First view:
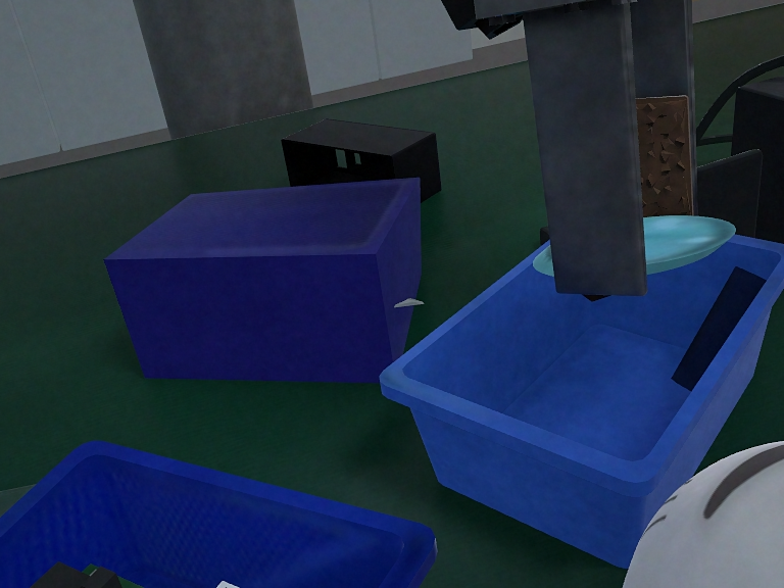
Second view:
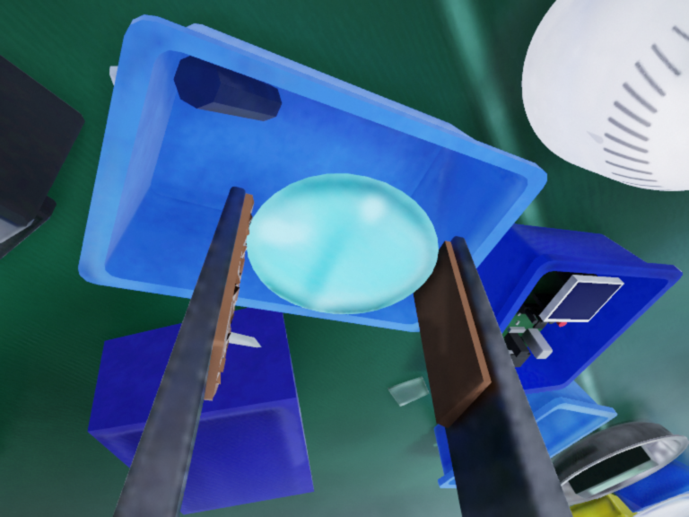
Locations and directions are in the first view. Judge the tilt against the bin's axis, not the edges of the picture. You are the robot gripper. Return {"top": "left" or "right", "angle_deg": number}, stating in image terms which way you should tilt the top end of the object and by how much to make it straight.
{"top": "right", "angle_deg": 6}
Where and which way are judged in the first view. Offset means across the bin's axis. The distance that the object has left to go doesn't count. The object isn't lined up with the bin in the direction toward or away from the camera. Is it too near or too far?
Too far
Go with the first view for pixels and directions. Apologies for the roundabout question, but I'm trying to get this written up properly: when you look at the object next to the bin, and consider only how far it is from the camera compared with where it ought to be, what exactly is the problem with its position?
It's too far from the camera
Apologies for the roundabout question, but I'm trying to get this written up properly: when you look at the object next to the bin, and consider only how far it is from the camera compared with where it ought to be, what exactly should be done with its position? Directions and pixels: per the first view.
Move it closer to the camera
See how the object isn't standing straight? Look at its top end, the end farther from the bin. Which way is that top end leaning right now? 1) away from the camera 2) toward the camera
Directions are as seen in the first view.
1
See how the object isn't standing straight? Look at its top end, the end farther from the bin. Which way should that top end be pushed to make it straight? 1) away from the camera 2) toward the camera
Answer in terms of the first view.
2
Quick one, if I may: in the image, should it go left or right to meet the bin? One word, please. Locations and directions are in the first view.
left
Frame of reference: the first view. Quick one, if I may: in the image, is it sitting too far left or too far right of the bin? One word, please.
right
